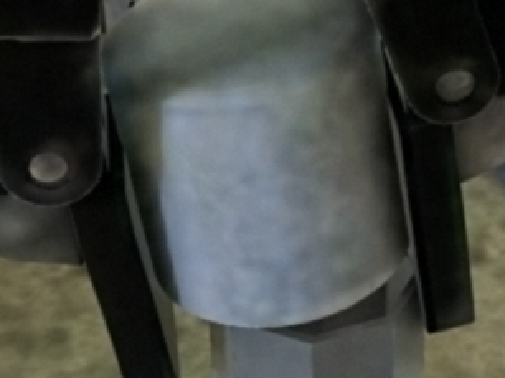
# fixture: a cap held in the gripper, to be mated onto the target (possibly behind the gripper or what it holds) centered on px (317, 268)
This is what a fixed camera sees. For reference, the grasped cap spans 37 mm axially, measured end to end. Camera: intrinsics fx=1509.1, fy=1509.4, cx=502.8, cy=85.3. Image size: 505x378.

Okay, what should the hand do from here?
Tilt the cap's upper end 7.3 degrees to the right, pivoting on its lower end. Move the cap 4.4 mm to the right and 1.7 mm nearer to the camera. Then push it straight on.
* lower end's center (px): (285, 250)
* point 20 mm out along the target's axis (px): (316, 150)
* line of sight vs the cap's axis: 52.3 degrees
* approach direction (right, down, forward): [-0.06, 0.84, 0.54]
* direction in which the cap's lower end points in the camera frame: [0.07, 0.84, 0.54]
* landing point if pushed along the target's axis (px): (285, 261)
